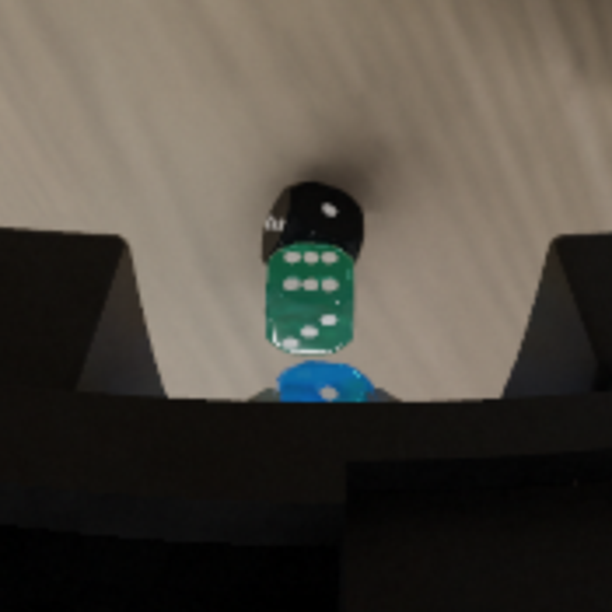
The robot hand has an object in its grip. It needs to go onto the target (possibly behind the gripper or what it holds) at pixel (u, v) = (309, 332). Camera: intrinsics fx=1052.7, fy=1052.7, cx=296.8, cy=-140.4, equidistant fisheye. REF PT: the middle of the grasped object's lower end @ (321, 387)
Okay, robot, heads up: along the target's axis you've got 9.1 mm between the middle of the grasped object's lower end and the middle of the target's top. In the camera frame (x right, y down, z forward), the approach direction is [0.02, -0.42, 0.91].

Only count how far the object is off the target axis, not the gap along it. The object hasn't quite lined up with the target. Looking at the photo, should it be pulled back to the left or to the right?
It should be pulled back to the left.
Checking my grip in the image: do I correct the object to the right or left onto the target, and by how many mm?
Left, 2 mm
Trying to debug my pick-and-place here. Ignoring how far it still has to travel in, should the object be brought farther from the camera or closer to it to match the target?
Closer
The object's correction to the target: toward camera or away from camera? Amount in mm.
Toward camera, 3 mm.
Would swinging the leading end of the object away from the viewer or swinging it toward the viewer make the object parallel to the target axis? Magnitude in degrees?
toward, 4°
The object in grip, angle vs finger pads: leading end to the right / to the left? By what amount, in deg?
Hard to tell from this view: probably between 18° left and 24° right. A closer look or another angle would help.
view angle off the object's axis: 50°
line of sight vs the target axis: 51°
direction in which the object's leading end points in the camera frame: [0.02, -0.37, 0.93]
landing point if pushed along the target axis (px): (321, 342)
